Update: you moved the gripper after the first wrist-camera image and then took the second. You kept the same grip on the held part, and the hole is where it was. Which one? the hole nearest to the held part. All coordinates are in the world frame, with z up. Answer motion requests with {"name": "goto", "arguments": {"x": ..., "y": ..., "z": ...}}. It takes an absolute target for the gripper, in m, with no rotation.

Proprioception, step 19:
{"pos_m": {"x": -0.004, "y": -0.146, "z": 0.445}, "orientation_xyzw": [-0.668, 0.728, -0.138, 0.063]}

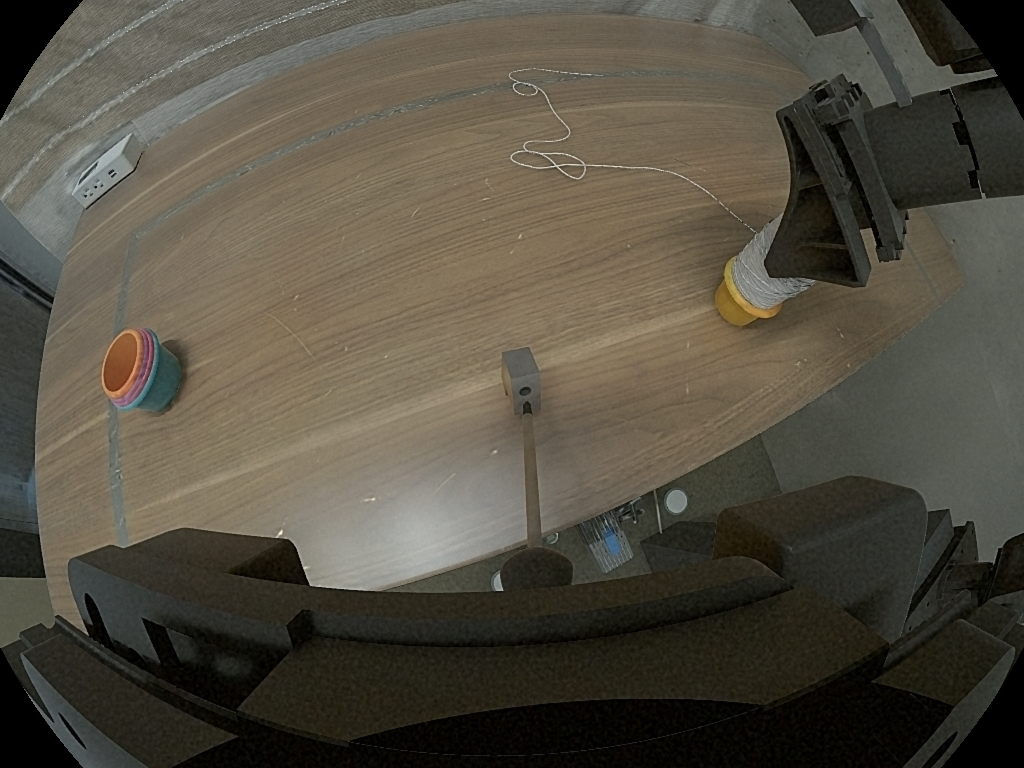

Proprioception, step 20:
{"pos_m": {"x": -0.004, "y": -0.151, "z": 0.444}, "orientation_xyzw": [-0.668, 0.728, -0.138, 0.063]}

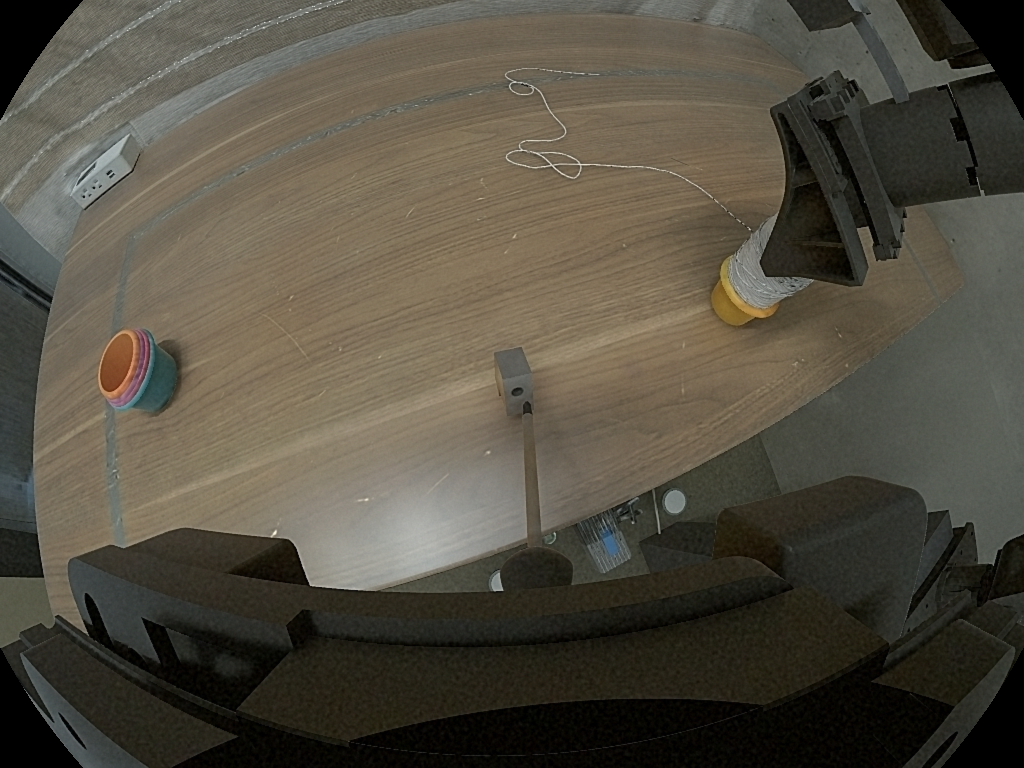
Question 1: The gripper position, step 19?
{"x": -0.004, "y": -0.146, "z": 0.445}
